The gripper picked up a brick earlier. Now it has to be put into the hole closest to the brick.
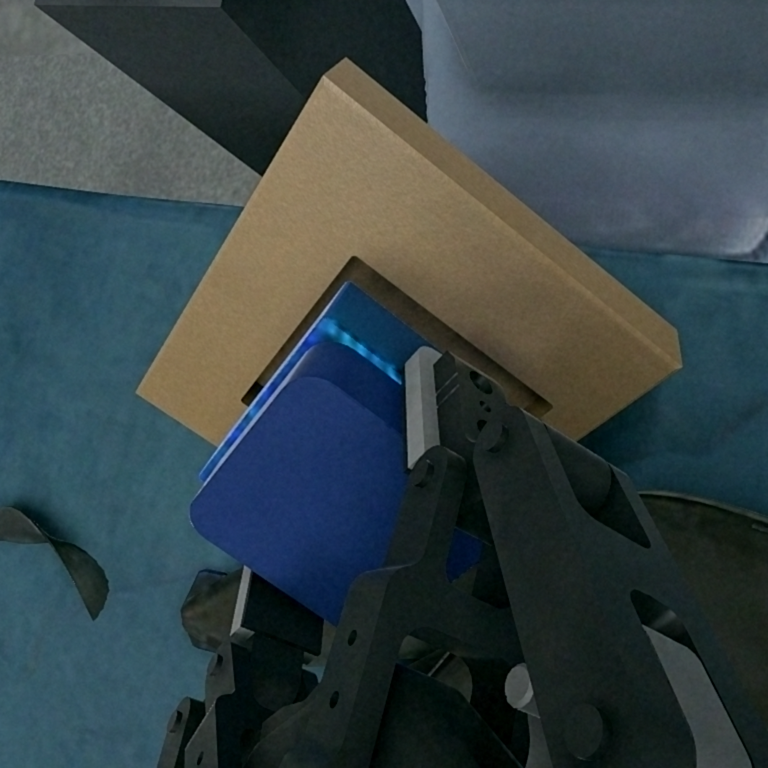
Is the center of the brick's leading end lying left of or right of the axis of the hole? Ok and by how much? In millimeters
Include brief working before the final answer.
Leading end at [375, 428], hole at [385, 403]
Gap along the axis ≈ 11.4 mm
Pushed straight in, it lands at [385, 403]
Its miss has a component of 0.3 px left
Scale that way ≈ 3.39 px/mm
Offset = 0.3 / 3.39 = 0.1 mm
Answer: 0.1 mm left
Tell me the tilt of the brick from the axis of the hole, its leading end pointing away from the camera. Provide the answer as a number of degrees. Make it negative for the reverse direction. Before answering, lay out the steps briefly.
Leading end at [375, 428]
30 mm back along its center line: [350, 494]
If it were straight, that would be at [344, 506]
The difference has a component of 11.9 px closer to the camera
At about 2.64 px/mm, that's 11.9 / 2.64 = 4.5 mm
Its tail end leans asin(4.5 / 30) = 9° that way, so its leading end points farther from the camera
Answer: 9
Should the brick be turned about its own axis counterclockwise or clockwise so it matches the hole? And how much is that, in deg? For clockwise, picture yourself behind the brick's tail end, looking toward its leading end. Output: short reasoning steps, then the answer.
Across its leading end, its midline runs from [284, 360] to [462, 492]
Matched to the hole, that would run from [284, 360] to [462, 492]
So it's rolled about 0°
Answer: 0 deg
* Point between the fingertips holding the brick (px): [361, 461]
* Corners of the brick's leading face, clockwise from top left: [348, 277], [538, 425], [397, 549], [230, 430]
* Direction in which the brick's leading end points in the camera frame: [0.20, -0.48, 0.85]
